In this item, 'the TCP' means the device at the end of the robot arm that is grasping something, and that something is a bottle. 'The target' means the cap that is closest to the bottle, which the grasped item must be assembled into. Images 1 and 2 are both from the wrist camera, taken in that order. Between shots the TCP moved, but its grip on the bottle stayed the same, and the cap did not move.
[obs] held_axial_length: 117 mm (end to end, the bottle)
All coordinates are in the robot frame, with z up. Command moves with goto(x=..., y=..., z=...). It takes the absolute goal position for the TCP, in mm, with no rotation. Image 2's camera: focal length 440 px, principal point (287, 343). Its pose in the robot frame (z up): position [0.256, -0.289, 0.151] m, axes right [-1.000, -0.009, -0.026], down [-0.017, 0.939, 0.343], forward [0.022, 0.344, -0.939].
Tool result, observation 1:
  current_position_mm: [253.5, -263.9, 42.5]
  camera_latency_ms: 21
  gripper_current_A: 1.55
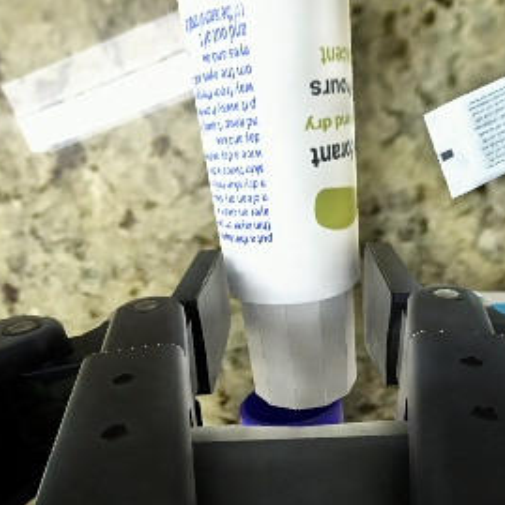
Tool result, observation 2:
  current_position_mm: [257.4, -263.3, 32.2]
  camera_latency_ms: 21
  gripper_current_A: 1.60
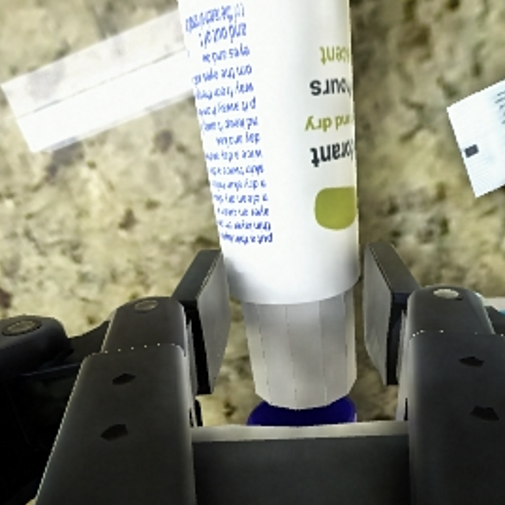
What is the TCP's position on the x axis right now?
257.4
